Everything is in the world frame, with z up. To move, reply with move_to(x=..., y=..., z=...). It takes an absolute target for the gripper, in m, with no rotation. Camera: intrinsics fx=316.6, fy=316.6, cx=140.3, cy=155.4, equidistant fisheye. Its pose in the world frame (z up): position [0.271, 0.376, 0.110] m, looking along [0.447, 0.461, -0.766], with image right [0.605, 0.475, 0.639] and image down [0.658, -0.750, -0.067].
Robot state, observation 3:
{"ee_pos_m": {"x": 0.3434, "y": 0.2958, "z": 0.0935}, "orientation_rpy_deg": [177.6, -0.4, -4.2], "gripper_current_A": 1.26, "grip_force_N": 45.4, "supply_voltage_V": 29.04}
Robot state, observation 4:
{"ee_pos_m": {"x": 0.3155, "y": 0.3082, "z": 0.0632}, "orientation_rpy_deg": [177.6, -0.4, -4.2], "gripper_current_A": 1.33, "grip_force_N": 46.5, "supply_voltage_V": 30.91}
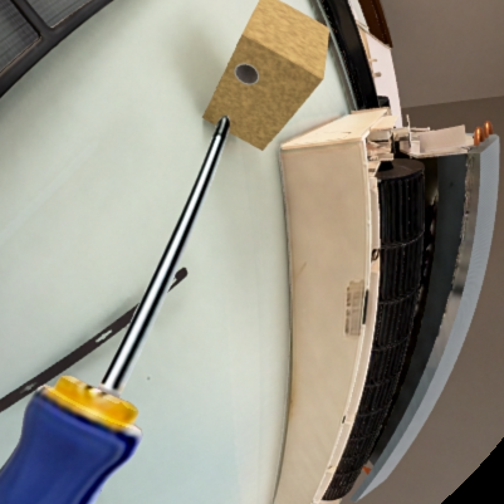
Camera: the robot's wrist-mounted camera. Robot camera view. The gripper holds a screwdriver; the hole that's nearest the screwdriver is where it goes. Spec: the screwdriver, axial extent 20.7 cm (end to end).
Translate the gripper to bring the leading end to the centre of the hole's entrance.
move_to(x=0.3197, y=0.3419, z=0.0595)

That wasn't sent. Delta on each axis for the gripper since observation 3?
{"x": -0.0279, "y": 0.0124, "z": -0.0303}
